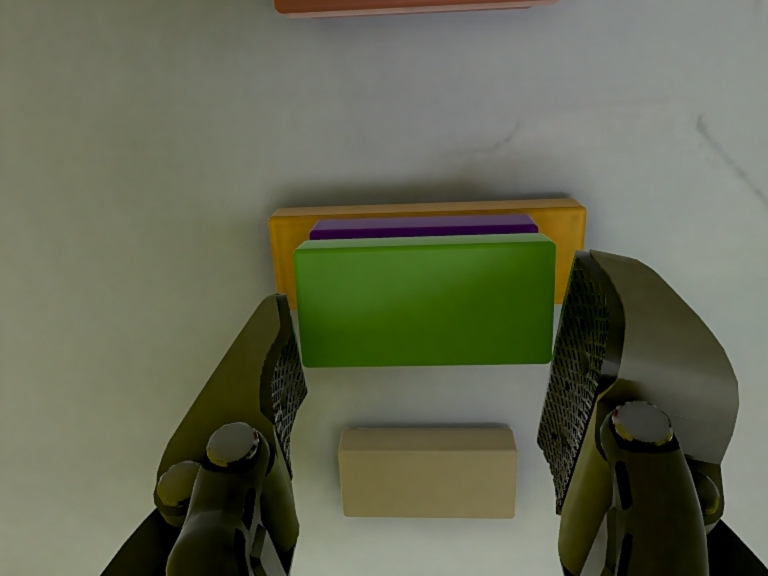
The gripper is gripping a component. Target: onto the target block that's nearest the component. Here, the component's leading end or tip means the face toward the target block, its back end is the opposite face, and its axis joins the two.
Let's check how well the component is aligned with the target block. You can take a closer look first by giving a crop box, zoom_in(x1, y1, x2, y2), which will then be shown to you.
zoom_in(210, 80, 610, 480)
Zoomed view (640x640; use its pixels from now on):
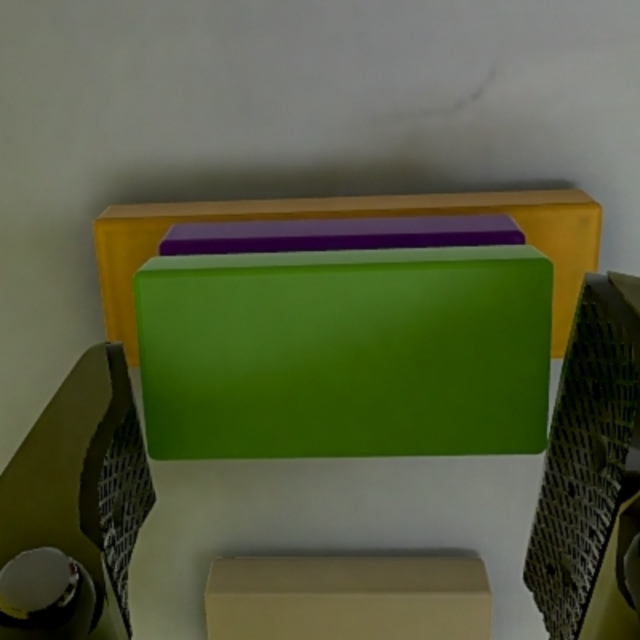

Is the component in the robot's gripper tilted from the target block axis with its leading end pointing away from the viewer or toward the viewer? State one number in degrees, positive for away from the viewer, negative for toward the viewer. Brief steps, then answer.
Leading end at [341, 341]
10 mm back along its center line: [342, 359]
If it were straight, that would be at [341, 366]
The difference has a component of 6.6 px toward the viewer
At about 6.22 px/mm, that's 6.6 / 6.22 = 1.1 mm
Its back end leans asin(1.1 / 10) = 6° that way, so its leading end points away from the viewer
So: 6

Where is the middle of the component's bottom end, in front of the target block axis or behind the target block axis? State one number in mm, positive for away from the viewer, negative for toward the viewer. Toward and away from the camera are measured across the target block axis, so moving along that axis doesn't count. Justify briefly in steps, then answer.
Leading end at [341, 341], target block at [340, 322]
Gap along the axis ≈ 8.2 mm
Pushed straight on, it lands at [341, 323]
Its miss has a component of 0.9 px away from the viewer
Scale that way ≈ 5.6 px/mm
Offset = 0.9 / 5.6 = 0.2 mm
So: 0.2

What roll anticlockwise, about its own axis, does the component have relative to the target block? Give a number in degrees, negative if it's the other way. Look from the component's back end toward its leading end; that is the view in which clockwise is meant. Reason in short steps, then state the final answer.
Across its leading end, its midline runs from [155, 346] to [532, 336]
Matched to the target block, that would run from [154, 345] to [532, 337]
So it's rolled about 0°
So: 0

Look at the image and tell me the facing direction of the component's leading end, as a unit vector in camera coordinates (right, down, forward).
[0.06, -0.26, 0.96]

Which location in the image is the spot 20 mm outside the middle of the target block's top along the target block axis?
[341, 370]

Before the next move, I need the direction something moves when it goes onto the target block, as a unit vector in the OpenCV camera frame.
[0.06, -0.37, 0.93]

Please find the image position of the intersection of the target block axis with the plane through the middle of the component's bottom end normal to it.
[341, 340]

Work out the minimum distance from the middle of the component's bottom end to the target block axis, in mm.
0.2

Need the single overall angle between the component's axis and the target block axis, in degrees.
6
